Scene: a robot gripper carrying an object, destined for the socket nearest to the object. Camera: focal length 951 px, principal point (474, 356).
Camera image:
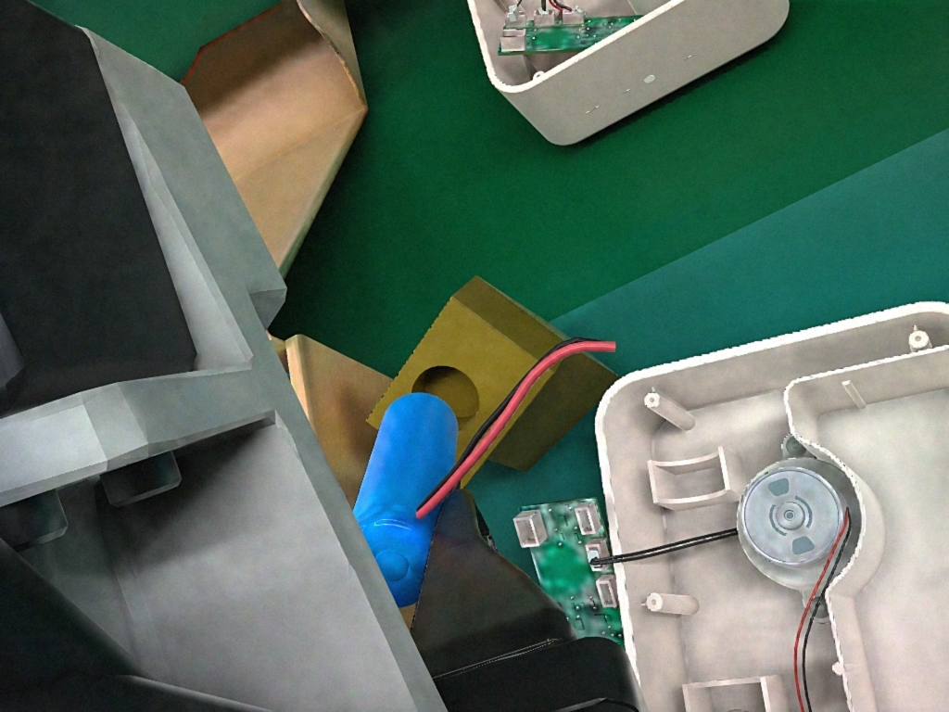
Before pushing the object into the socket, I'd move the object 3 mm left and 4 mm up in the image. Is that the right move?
Not yet. That move goes the wrong way. Tilt the object's rear end 14° left, pivoting on its leading end. Shift the object 3 mm left and 4 mm down in the image. Then guide it straight in.
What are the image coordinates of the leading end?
(420, 427)
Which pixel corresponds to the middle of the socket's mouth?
(445, 399)
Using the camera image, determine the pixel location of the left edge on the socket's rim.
(411, 396)
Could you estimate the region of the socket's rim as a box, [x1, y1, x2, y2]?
[411, 365, 479, 432]
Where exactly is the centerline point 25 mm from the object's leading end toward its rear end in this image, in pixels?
(411, 470)
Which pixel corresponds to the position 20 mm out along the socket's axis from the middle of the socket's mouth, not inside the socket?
(421, 426)
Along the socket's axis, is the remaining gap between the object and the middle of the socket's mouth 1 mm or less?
No
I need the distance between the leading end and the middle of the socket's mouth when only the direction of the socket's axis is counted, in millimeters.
29
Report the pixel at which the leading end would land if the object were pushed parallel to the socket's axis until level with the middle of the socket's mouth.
(454, 387)
